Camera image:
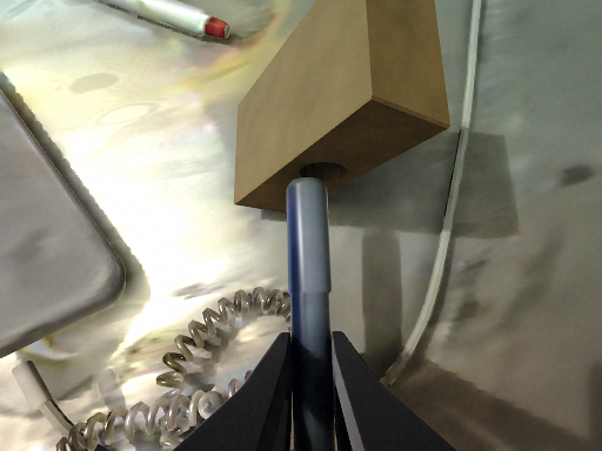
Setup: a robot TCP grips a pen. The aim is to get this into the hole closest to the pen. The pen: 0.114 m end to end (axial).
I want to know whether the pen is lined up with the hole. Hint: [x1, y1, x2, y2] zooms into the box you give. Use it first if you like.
[190, 130, 410, 350]
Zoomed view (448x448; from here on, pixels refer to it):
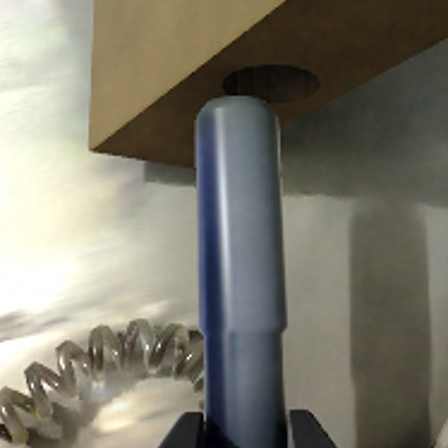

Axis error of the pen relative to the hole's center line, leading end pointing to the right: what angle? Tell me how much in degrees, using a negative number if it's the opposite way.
-1

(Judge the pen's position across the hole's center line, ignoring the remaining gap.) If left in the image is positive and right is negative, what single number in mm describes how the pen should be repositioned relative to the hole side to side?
-5 mm

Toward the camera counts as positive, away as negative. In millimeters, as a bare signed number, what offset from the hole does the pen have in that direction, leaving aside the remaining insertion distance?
-2

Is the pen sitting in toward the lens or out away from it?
out

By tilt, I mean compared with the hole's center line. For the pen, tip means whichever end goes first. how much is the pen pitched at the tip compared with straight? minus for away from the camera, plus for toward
+4°

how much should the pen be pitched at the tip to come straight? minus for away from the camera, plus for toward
-4°
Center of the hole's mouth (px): (271, 85)
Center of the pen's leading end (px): (236, 105)
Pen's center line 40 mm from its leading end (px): (244, 366)
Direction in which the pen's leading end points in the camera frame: [-0.03, -0.98, 0.20]
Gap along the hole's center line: 3 mm
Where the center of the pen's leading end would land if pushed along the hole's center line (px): (236, 90)
